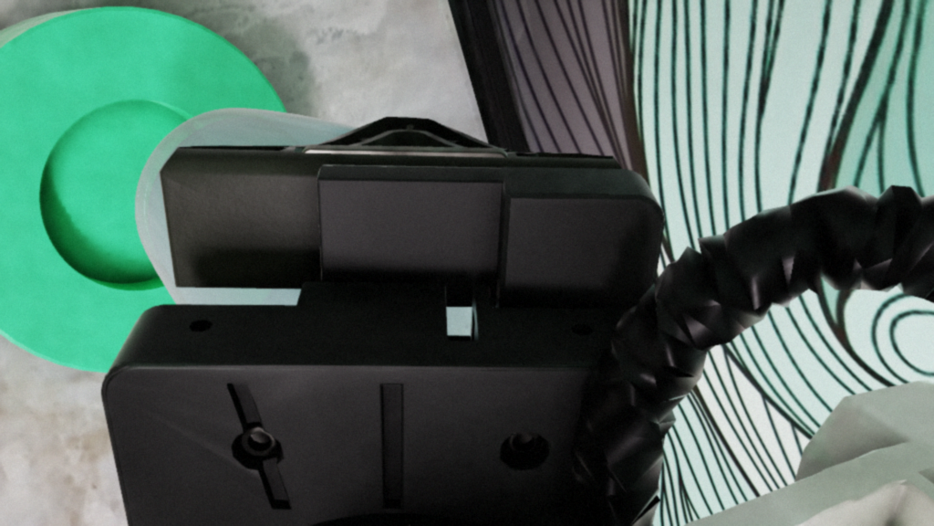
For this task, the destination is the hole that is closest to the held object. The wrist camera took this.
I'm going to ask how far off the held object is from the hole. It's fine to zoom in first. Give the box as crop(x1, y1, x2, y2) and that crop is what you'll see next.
crop(0, 20, 400, 420)
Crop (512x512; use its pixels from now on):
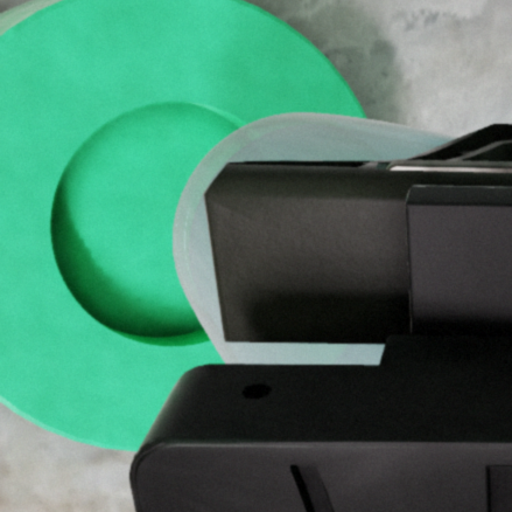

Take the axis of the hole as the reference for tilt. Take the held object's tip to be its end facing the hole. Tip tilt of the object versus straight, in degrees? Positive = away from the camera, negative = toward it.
-5°

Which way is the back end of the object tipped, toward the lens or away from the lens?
Away from the lens

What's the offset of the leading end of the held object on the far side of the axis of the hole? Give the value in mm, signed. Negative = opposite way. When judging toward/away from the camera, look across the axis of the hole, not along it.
11.9

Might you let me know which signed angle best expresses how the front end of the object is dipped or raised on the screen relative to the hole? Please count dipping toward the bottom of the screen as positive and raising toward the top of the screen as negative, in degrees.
-9°

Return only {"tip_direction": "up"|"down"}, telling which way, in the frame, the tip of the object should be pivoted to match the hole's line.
{"tip_direction": "down"}

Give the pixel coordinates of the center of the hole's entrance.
(183, 226)

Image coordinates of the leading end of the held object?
(287, 227)

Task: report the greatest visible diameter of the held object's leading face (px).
237 px

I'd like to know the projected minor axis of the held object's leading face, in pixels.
207 px

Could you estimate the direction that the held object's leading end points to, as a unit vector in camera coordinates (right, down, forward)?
[-0.65, -0.35, 0.67]

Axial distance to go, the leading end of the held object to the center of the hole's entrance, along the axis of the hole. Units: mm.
30.4 mm

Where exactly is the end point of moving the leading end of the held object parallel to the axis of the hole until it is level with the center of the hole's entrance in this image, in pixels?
(236, 212)
